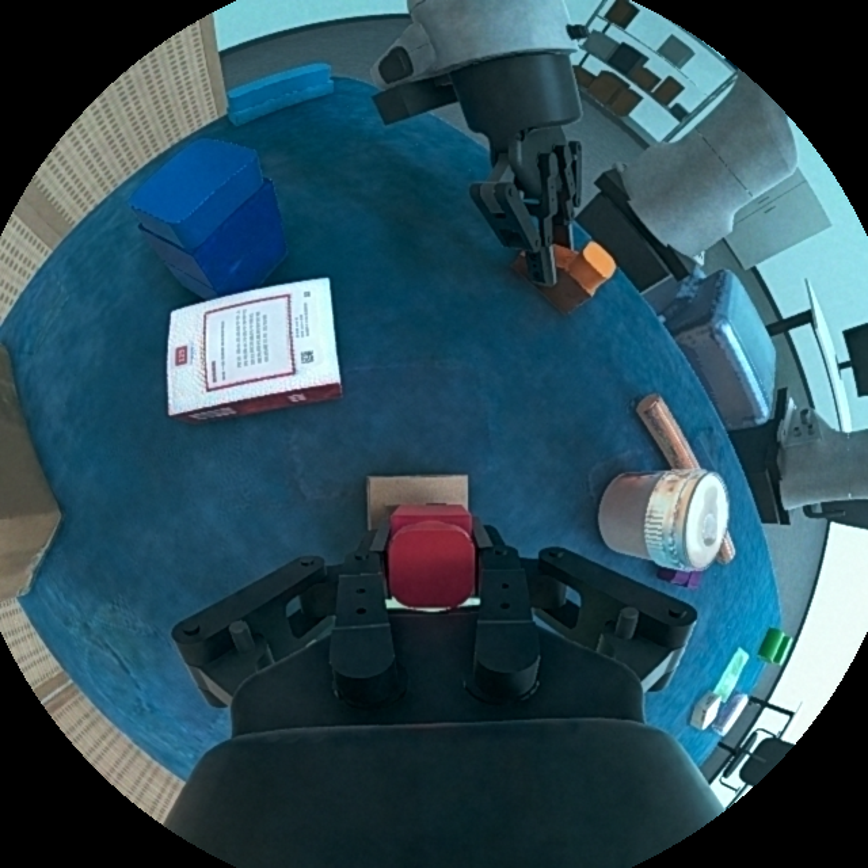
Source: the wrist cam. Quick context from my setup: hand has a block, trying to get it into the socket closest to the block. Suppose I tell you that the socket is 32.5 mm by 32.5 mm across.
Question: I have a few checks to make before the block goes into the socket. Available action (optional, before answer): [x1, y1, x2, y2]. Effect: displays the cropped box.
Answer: [330, 430, 520, 620]
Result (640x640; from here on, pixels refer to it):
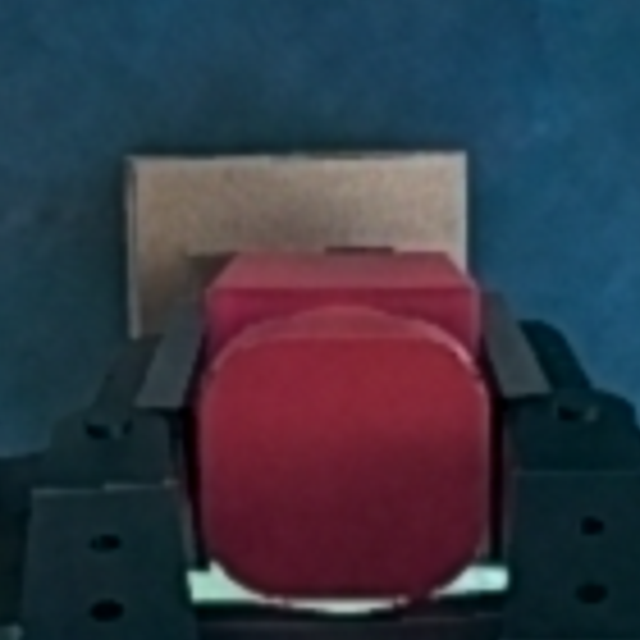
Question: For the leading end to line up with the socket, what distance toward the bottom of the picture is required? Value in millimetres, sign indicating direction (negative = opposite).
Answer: 0.8
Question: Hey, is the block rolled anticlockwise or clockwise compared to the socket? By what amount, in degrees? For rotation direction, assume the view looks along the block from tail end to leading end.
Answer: 1.3° clockwise
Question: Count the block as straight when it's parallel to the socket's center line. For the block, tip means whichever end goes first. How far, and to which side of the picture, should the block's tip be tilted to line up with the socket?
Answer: 12.8° to the left
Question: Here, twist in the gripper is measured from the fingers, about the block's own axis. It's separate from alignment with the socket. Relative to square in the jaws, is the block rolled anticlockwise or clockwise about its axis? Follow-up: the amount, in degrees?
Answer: 1.8° clockwise
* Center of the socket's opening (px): (296, 352)
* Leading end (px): (342, 356)
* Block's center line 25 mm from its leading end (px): (343, 395)
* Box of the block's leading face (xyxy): [235, 251, 448, 455]
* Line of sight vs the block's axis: 11.7°
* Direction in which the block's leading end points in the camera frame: [-0.01, 0.11, 0.99]
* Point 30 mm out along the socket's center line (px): (338, 394)
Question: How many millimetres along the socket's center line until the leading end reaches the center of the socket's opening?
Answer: Unclear at this size: roughly 1 to 19 mm. A closer look would help.
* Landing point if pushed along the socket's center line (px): (330, 346)
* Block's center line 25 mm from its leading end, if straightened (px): (386, 391)
